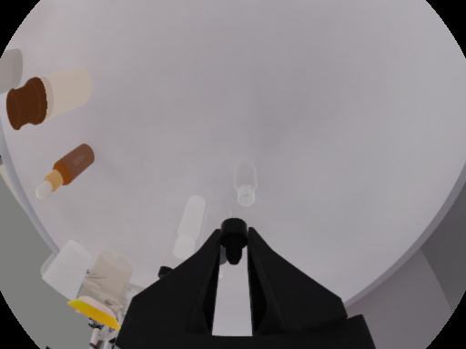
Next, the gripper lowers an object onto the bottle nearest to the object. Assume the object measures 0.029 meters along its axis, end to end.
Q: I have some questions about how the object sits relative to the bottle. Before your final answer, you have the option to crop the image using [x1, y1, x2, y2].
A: [200, 170, 310, 280]
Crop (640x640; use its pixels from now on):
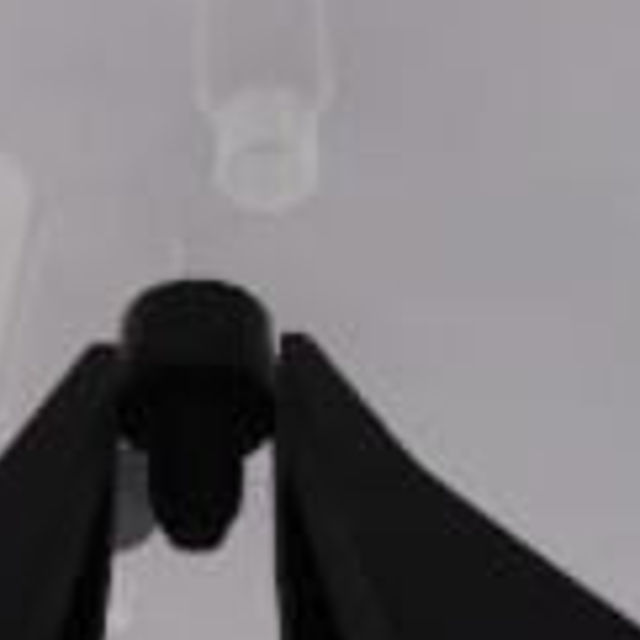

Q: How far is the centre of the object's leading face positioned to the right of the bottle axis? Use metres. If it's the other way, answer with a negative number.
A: -0.0087

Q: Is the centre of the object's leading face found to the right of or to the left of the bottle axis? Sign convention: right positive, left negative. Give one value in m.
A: -0.0087

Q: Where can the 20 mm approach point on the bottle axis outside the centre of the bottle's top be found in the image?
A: [270, 282]

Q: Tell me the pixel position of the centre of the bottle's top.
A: [266, 172]

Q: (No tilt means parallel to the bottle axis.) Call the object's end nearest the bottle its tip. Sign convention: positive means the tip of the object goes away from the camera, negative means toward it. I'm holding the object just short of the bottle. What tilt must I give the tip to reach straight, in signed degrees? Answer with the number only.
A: -3.1

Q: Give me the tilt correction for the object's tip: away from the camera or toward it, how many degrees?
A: Toward the camera, 3.1°

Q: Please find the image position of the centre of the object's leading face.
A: [196, 334]

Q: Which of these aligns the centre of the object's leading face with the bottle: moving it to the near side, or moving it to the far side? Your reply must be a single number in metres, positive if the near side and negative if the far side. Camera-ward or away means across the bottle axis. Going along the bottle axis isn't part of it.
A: 0.0072

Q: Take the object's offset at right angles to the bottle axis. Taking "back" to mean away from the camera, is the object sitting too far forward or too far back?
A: too far back

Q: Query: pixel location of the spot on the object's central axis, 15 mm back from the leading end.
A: [194, 431]

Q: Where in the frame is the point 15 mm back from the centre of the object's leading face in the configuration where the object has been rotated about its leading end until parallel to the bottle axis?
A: [192, 435]
